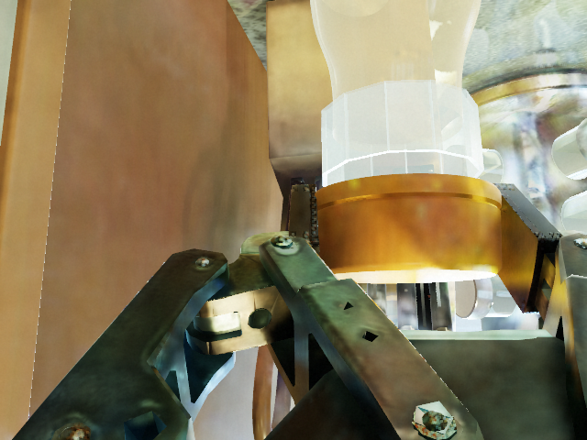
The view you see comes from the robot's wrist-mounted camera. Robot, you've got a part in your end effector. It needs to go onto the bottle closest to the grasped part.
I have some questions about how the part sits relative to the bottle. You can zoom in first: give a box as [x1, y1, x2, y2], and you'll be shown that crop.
[277, 50, 587, 360]
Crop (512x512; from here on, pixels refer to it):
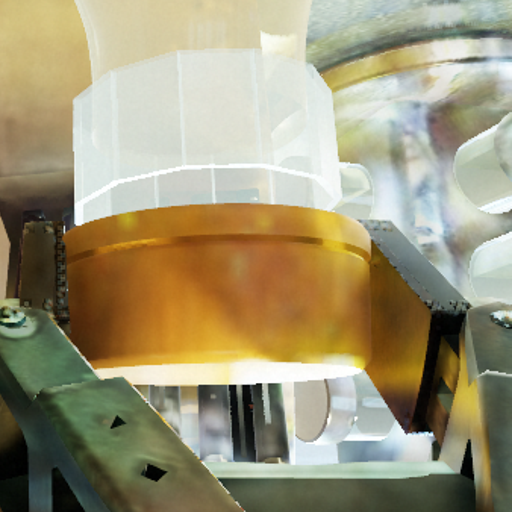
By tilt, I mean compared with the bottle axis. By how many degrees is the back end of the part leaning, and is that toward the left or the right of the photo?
2°, toward the left.
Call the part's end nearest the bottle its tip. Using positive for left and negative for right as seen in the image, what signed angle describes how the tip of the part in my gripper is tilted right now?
-2°
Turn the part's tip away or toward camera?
away
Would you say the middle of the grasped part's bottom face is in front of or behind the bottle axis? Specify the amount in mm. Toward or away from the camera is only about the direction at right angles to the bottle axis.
In front, 3 mm
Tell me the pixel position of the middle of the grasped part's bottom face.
(207, 242)
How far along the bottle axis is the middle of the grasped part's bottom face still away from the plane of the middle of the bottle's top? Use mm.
7 mm
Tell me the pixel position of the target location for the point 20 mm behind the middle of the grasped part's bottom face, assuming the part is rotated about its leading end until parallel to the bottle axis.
(214, 353)
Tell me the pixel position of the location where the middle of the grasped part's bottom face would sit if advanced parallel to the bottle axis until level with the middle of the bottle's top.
(204, 207)
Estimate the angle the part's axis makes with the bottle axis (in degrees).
4°
